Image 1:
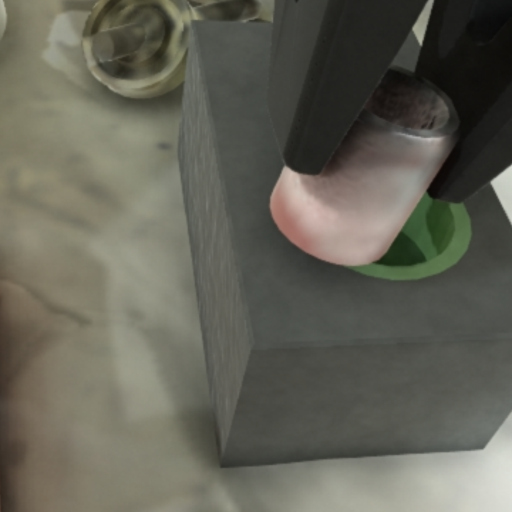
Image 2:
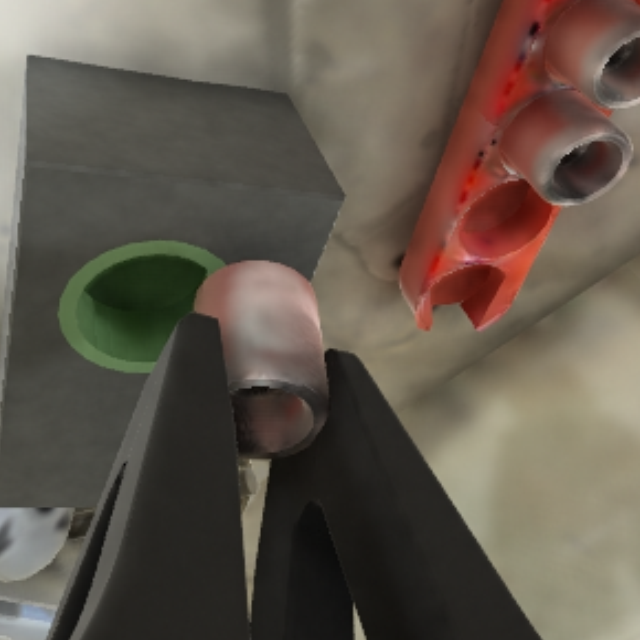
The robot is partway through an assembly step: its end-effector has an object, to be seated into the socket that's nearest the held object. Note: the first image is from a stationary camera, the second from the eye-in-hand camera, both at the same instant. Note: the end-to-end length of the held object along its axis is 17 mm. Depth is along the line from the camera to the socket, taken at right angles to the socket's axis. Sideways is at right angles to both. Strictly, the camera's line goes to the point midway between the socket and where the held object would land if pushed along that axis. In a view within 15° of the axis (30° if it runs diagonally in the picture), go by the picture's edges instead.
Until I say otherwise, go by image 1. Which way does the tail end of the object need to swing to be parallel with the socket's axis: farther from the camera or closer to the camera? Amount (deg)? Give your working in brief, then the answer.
If it were straight, the object would be seen about 46° from end-on
It's seen about 53° from end-on
Its tail end leans 53 - 46 = 7° farther from the camera, so its leading end points closer to the camera
=> closer, 7 deg

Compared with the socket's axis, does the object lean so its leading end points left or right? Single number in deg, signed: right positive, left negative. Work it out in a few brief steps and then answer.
Leading end at (330, 219)
10 mm back along its center line: (367, 149)
If it were straight, that would be at (352, 151)
The difference has a component of 13.4 px right
At about 10.02 px/mm, that's 13.4 / 10.02 = 1.3 mm
Its tail end leans asin(1.3 / 10) = 7° that way, so its leading end points left
=> -7

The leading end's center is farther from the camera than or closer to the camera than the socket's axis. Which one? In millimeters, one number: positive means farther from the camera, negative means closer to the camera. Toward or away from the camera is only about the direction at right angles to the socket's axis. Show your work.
Image 1: leading end at (330, 219), socket at (382, 211)
Image 2: leading end at (254, 306), socket at (151, 311)
Let g be the gap along the axis, d the offset away from image 1's camera, and s the offset to the right in image 1
s ≈ -5.2 mm
In image 1 it looks -2.8 mm out along the axis: 0.74 g + 0.68 d + 0.02 s = -2.8
In image 2 it looks 11.7 mm across the axis (right is positive): -0.72 d - 0.69 s = 11.7
Solving: g = 6.7 mm, d = -11.3 mm
=> -11.3
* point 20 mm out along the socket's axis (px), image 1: (431, 81)
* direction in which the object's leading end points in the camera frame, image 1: [-0.29, 0.72, 0.63]
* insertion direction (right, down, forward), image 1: [-0.13, 0.69, 0.71]
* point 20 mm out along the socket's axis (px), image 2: (174, 439)
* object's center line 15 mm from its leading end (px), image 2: (261, 408)
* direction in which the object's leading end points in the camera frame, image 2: [0.01, -0.65, 0.76]
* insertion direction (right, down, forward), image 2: [-0.17, -0.64, 0.75]
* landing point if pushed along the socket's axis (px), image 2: (242, 270)
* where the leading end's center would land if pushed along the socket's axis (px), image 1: (318, 258)

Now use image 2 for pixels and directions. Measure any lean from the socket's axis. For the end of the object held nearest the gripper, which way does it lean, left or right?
left

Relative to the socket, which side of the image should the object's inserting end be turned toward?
Left
